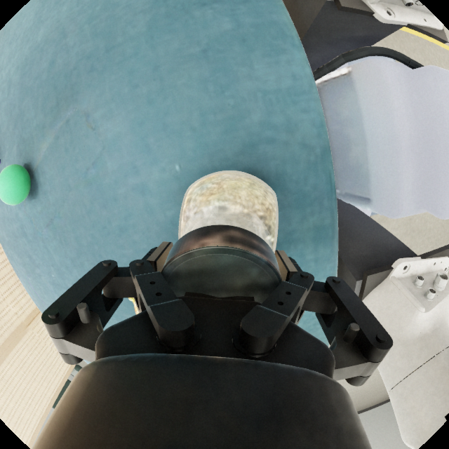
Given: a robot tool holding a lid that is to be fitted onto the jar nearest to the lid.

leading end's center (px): [221, 274]
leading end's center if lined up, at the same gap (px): [221, 272]
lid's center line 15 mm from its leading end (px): [220, 292]
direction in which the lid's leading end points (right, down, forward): [0.03, -0.44, 0.90]
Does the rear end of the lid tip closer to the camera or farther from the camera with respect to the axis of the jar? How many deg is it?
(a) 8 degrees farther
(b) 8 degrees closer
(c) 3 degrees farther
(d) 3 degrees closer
c
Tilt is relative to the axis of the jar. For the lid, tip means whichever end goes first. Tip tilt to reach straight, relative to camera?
3° away from the camera.
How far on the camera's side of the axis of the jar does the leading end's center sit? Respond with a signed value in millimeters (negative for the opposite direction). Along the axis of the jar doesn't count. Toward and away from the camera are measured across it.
-1
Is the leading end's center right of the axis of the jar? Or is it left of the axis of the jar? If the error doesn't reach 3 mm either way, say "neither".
neither
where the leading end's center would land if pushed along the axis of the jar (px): [222, 268]
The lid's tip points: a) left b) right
a
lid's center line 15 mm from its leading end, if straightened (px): [218, 291]
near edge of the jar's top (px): [230, 220]
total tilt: 5 degrees
